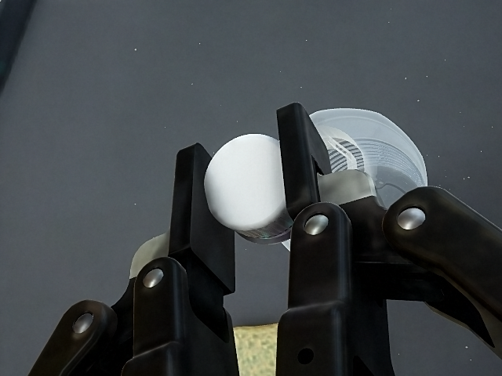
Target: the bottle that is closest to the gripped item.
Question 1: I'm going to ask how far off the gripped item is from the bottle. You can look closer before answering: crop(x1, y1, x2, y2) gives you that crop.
crop(150, 60, 400, 310)
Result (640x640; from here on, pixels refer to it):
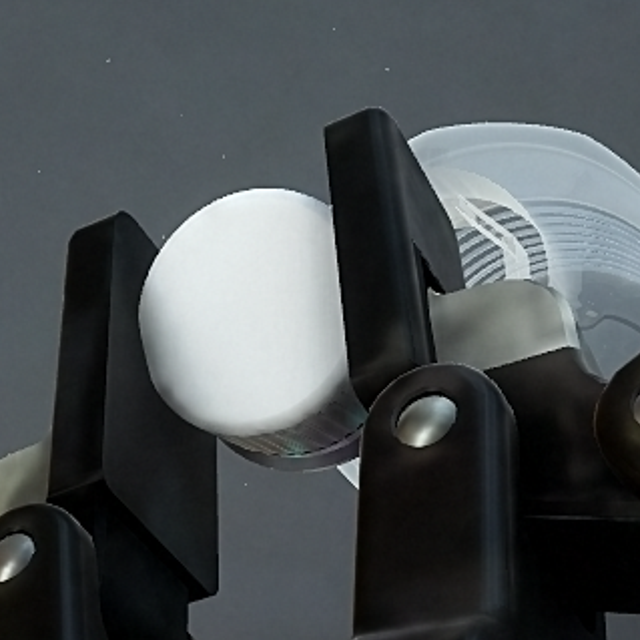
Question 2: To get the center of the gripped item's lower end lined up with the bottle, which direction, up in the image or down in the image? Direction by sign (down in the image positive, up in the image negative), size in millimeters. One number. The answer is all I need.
-9
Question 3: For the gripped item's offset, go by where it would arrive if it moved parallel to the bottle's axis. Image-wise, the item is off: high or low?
Low
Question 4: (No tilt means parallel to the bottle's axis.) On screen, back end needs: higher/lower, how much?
Lower, 7°
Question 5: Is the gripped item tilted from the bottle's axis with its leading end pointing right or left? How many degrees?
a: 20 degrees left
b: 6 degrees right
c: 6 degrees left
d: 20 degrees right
b
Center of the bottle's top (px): (432, 281)
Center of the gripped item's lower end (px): (308, 346)
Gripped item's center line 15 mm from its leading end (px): (253, 311)
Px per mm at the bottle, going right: 8.4
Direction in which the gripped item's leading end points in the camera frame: [0.39, 0.25, 0.89]
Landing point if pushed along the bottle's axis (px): (348, 363)
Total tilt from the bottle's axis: 9 degrees
